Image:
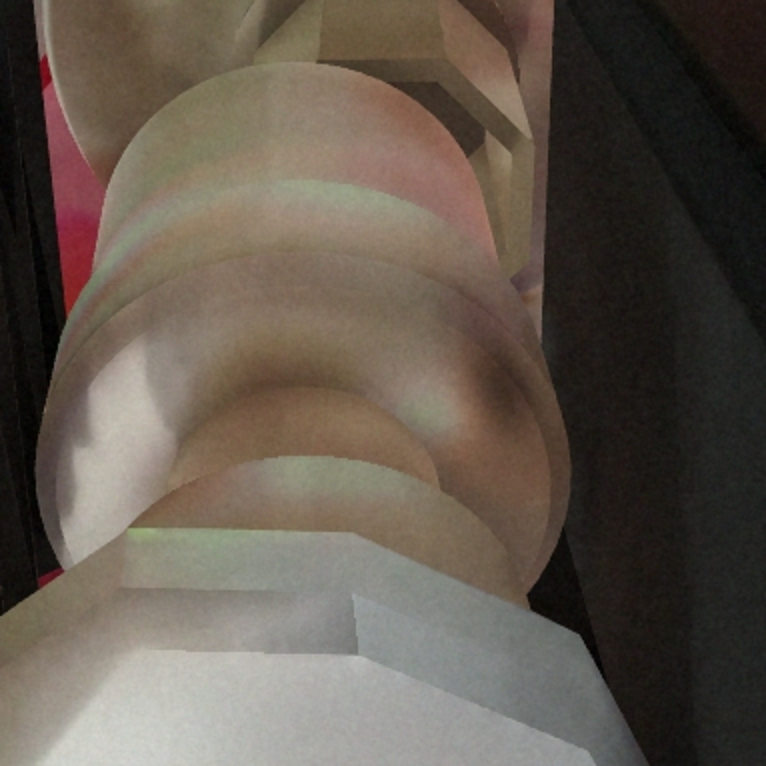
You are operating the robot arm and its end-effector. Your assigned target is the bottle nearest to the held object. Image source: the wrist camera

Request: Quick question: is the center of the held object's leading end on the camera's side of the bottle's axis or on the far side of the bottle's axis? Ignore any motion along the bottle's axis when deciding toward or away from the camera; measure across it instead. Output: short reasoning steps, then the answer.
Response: Leading end at (294, 246), bottle at (381, 207)
Gap along the axis ≈ 3.3 mm
Pushed straight on, it lands at (296, 226)
Its miss has a component of 23.7 px away from the camera
Scale that way ≈ 14.81 px/mm
Offset = 23.7 / 14.81 = 1.6 mm
=> far side
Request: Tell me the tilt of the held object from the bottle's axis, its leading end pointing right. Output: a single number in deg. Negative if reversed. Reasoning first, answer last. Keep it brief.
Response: Leading end at (294, 246)
30 mm back along its center line: (286, 554)
If it were straight, that would be at (260, 521)
The difference has a component of 27.1 px right
At about 23.18 px/mm, that's 27.1 / 23.18 = 1.2 mm
Its tail end leans asin(1.2 / 30) = 2° that way, so its leading end points left
=> -2
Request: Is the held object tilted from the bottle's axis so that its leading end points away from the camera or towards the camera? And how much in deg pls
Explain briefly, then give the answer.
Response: Leading end at (294, 246)
30 mm back along its center line: (286, 554)
If it were straight, that would be at (260, 521)
The difference has a component of 32.2 px away from the camera
At about 19.43 px/mm, that's 32.2 / 19.43 = 1.7 mm
Its tail end leans asin(1.7 / 30) = 3° that way, so its leading end points towards the camera
=> towards, 3 degrees
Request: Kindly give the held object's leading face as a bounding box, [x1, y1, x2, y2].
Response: [101, 62, 488, 409]
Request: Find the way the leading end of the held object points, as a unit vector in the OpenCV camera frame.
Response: [0.01, -0.47, 0.88]
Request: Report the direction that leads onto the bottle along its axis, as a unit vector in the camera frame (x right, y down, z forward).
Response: [0.05, -0.42, 0.91]
